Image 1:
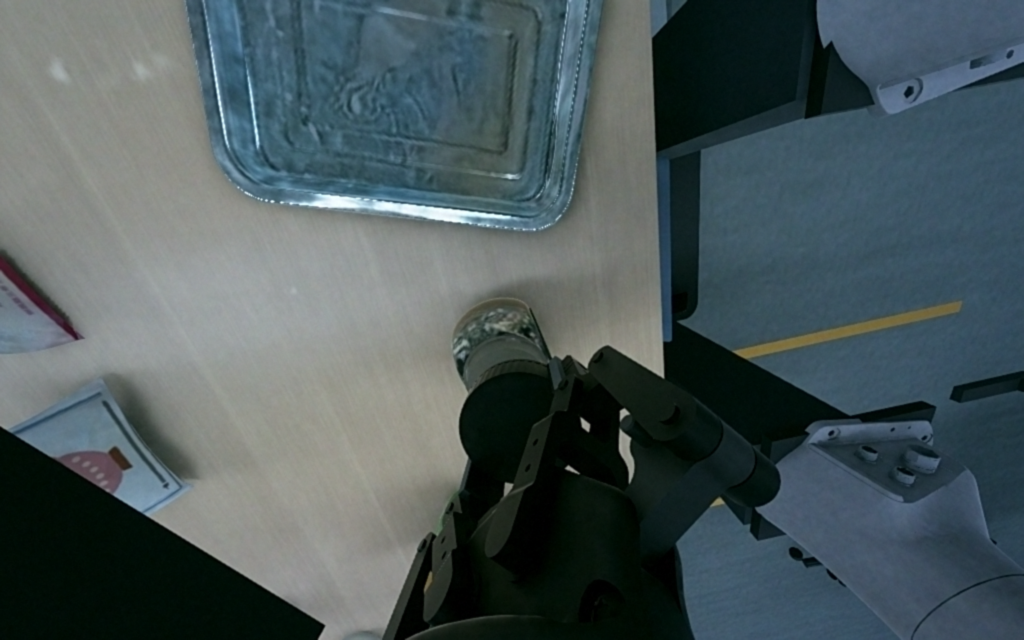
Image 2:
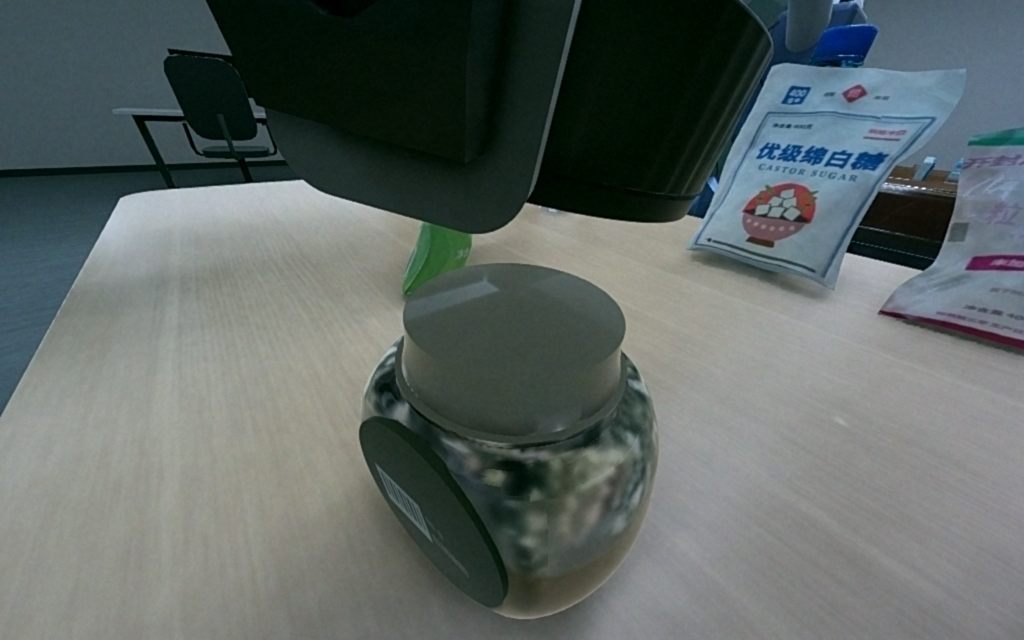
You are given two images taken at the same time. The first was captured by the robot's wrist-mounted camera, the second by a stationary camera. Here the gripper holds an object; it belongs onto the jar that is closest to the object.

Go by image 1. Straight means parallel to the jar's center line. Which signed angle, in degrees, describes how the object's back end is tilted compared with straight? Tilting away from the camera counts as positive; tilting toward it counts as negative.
-9°
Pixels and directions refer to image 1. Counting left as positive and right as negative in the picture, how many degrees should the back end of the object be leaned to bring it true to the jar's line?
-8°
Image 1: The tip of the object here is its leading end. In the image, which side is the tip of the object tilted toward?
Right
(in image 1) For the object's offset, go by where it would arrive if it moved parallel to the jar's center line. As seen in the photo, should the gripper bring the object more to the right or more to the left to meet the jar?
It should bring it more to the left.
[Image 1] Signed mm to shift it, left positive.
5.6 mm
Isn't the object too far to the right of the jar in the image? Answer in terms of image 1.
Yes
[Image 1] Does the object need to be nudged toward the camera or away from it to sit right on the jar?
Away from it
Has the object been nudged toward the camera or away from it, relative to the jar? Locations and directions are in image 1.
Toward it
